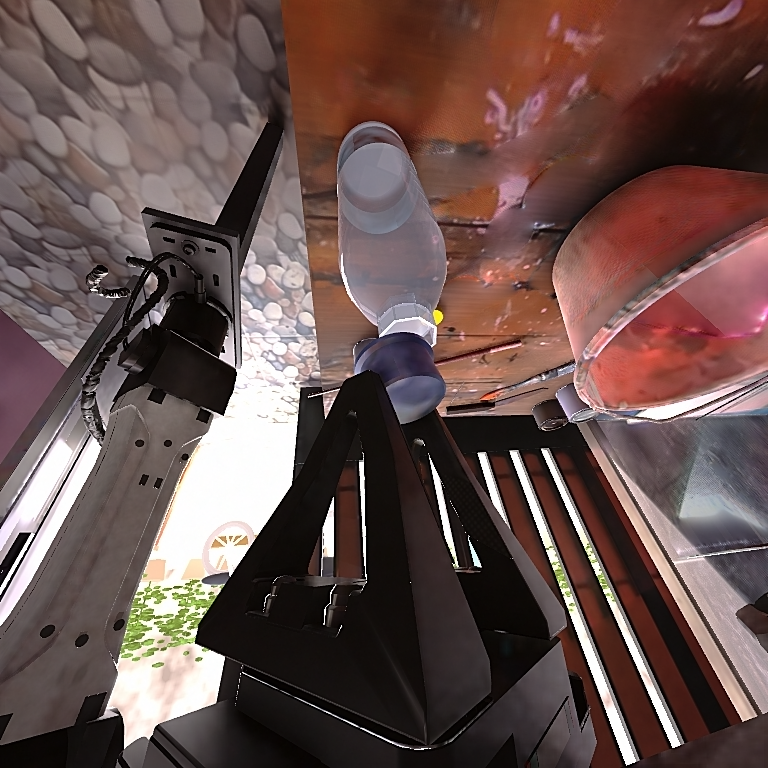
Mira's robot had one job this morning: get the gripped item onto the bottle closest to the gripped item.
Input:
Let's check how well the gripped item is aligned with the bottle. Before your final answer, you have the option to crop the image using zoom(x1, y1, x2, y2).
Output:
zoom(320, 270, 490, 440)
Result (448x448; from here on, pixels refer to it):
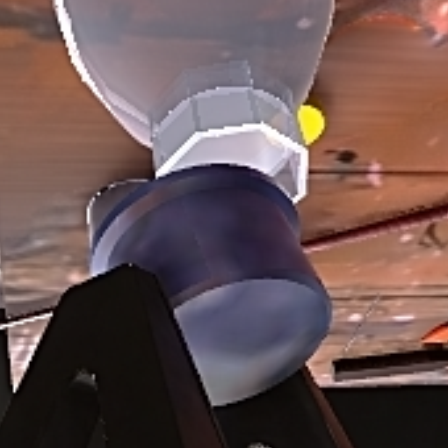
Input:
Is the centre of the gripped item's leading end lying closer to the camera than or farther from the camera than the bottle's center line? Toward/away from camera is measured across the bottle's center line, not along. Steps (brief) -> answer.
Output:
Leading end at (194, 248), bottle at (232, 184)
Gap along the axis ≈ 16.9 mm
Pushed straight on, it lands at (182, 171)
Its miss has a component of 22.0 px closer to the camera
Scale that way ≈ 4.2 px/mm
Offset = 22.0 / 4.2 = 5.2 mm
Answer: closer
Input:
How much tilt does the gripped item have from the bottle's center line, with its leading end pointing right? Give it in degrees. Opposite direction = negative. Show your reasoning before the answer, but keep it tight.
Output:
Leading end at (194, 248)
20 mm back along its center line: (233, 348)
If it were straight, that would be at (210, 356)
The difference has a component of 23.5 px right
At about 7.19 px/mm, that's 23.5 / 7.19 = 3.3 mm
Its tail end leans asin(3.3 / 20) = 9° that way, so its leading end points left
Answer: -9
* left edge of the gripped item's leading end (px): (92, 280)
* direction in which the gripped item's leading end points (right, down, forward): [-0.25, -0.74, 0.62]
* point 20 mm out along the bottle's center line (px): (251, 274)
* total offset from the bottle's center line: 9.6 mm
